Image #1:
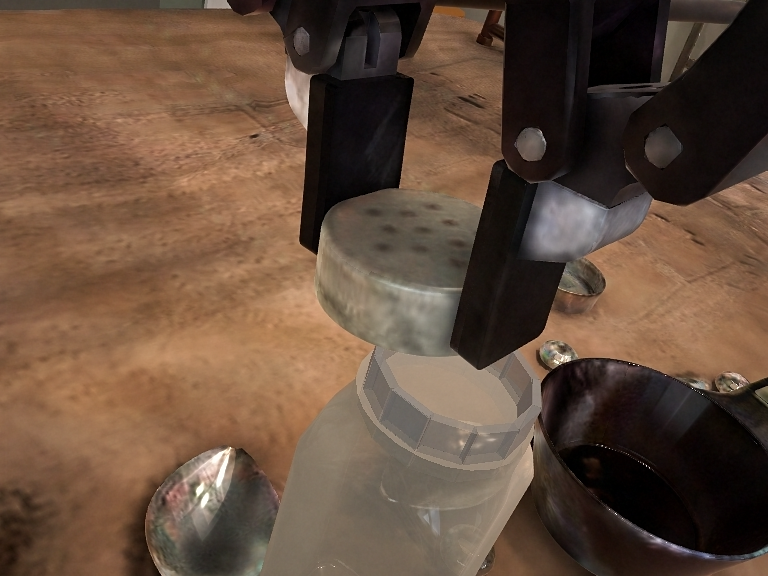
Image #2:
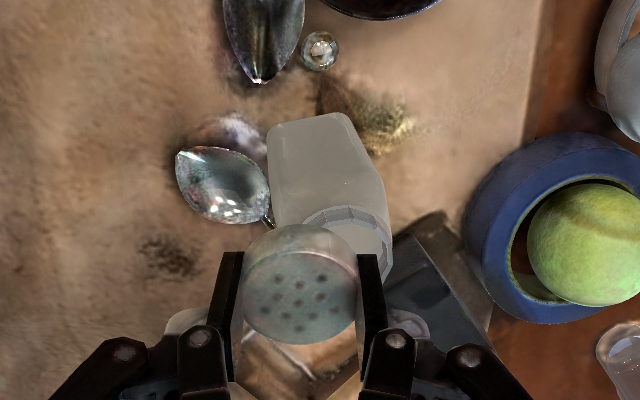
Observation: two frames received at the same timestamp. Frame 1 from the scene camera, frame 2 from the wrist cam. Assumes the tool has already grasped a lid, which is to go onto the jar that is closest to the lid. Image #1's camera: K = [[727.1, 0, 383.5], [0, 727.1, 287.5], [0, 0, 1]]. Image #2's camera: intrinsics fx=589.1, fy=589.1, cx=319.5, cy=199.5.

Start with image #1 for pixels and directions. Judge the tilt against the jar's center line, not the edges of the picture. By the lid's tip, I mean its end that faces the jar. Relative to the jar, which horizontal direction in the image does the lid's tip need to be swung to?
Left
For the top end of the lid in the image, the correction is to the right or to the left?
right
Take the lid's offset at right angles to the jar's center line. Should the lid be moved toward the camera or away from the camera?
toward the camera
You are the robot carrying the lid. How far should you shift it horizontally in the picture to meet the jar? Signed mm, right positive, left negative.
+14.3 mm
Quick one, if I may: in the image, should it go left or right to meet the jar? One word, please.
right
